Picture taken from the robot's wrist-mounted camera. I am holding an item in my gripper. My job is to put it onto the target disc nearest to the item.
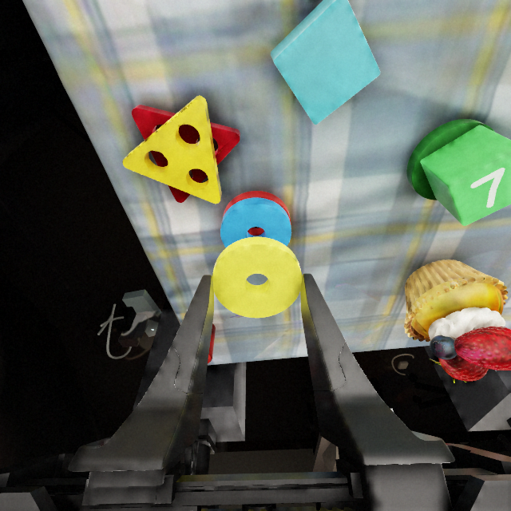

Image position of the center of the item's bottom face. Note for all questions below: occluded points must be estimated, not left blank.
(256, 275)
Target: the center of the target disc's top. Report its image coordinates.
(256, 235)
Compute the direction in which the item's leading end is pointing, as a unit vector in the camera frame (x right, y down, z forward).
[-0.01, -0.50, 0.87]
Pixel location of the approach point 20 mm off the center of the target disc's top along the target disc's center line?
(256, 256)
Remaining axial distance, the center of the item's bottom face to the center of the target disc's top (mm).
38.3 mm
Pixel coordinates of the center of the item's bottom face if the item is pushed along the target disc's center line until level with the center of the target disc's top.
(256, 231)
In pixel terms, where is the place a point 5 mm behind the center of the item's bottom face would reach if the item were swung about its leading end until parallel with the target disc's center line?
(257, 282)
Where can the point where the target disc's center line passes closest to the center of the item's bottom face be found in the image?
(256, 279)
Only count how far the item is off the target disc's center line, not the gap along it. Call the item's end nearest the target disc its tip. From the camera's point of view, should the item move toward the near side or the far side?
Toward the far side.
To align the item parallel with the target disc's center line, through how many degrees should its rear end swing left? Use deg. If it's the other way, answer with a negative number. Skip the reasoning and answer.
0
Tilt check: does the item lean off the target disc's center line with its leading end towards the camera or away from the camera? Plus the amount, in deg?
away, 11°
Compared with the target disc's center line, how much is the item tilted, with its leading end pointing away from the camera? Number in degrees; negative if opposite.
11
